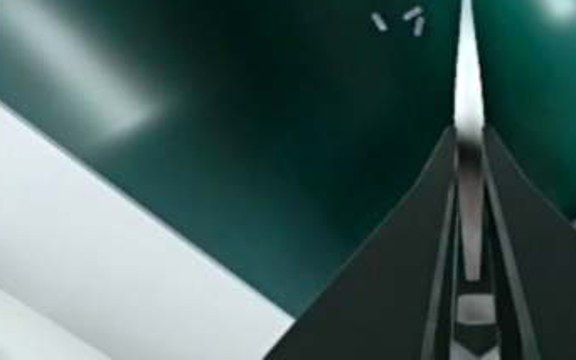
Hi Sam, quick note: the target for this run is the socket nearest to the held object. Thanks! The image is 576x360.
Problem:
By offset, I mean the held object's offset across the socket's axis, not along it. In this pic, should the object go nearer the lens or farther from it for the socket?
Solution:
Nearer

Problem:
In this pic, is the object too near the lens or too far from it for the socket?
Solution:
Too far

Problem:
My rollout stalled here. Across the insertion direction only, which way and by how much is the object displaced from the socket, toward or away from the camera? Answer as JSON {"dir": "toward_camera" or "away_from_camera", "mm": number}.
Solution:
{"dir": "away_from_camera", "mm": 9}

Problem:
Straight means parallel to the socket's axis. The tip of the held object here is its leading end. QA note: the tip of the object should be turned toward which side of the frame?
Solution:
Right

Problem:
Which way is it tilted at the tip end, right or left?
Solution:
left

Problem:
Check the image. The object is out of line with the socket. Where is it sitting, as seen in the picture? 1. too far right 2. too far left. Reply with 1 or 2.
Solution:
2

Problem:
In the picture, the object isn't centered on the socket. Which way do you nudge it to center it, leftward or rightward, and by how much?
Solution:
Rightward, 1 mm

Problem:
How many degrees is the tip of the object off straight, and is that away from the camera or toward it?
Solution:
3°, away from the camera
